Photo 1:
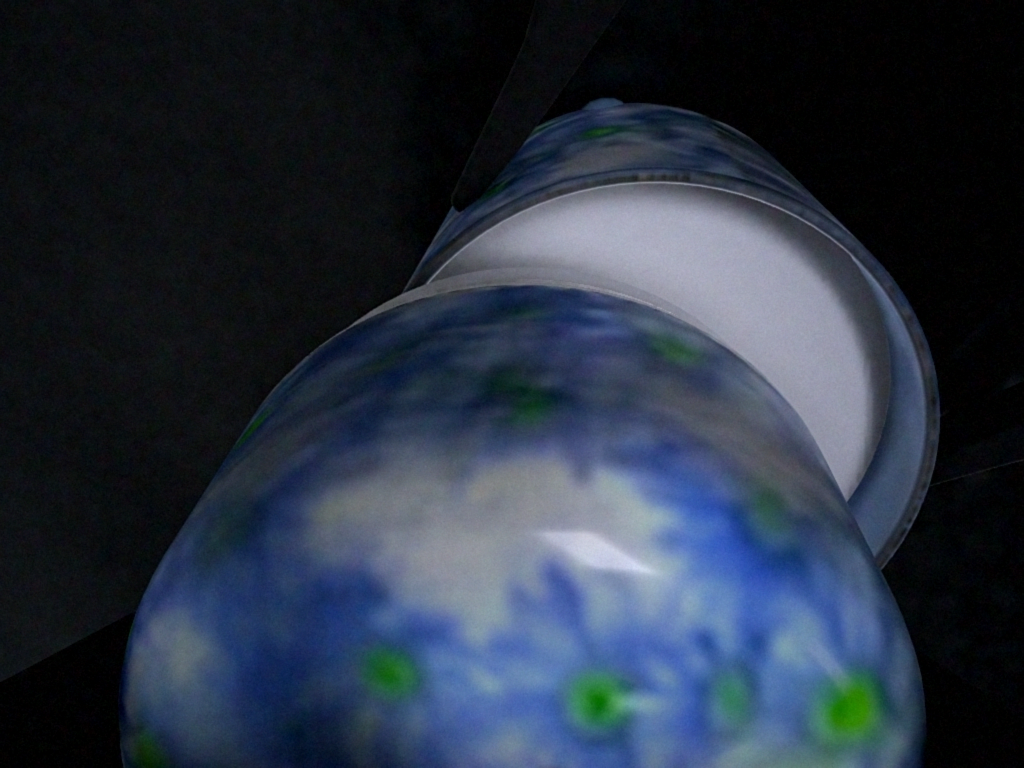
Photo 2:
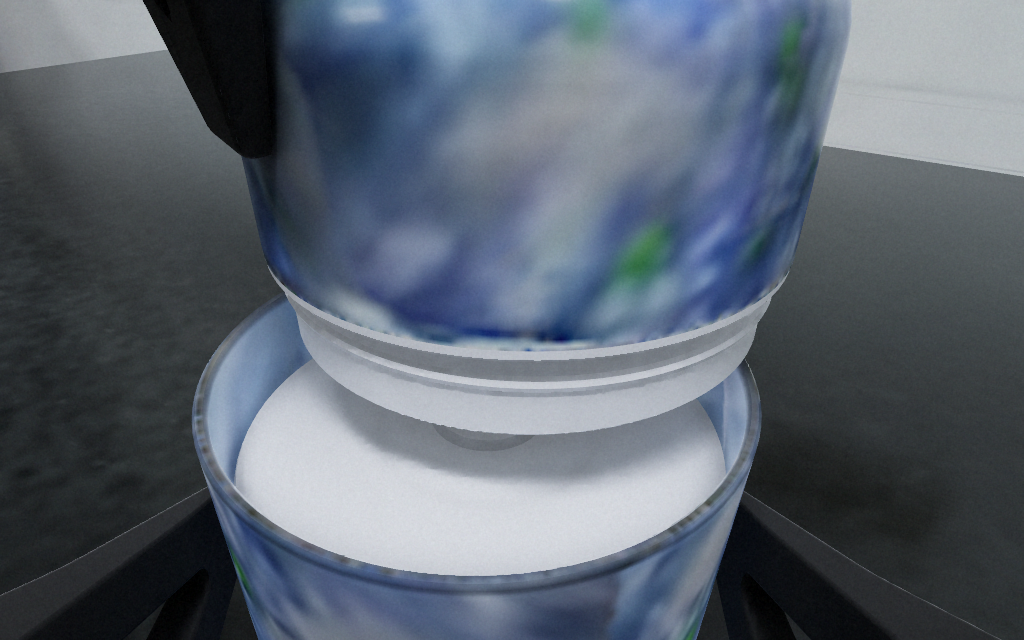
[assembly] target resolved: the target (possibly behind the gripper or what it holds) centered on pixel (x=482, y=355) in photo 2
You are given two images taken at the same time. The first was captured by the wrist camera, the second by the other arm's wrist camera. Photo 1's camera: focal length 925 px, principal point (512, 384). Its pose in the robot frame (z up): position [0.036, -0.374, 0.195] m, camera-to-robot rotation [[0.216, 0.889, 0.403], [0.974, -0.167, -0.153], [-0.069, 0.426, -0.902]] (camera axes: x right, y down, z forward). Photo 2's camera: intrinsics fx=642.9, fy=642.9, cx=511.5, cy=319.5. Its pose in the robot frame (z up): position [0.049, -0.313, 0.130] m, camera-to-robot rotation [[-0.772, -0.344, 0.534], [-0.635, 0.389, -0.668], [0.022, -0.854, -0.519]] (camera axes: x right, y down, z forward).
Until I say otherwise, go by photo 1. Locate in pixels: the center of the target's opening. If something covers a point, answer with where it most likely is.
(642, 455)

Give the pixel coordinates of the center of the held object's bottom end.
(529, 514)

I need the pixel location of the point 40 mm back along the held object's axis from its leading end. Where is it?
(518, 705)

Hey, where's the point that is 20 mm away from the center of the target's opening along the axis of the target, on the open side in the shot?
(650, 529)

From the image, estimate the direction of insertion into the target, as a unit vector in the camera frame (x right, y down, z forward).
[0.07, -0.43, 0.90]

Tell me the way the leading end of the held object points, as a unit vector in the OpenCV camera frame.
[0.05, -0.44, 0.90]

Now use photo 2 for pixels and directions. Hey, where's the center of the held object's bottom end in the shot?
(525, 289)

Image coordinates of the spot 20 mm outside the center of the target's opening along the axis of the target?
(482, 244)

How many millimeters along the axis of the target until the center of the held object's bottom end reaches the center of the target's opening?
2 mm

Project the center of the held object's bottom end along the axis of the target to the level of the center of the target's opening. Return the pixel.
(525, 301)

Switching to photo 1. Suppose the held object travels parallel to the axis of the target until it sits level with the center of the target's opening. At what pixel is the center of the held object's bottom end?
(530, 506)

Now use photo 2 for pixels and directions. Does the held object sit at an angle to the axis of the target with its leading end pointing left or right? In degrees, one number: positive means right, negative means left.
1

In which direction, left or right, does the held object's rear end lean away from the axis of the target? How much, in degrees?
left, 1°

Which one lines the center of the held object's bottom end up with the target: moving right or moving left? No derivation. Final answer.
left

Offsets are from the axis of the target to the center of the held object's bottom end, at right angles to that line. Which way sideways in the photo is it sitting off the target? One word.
right

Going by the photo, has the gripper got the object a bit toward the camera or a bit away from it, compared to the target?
A bit away from the camera, 18 mm.

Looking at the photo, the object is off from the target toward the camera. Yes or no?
No
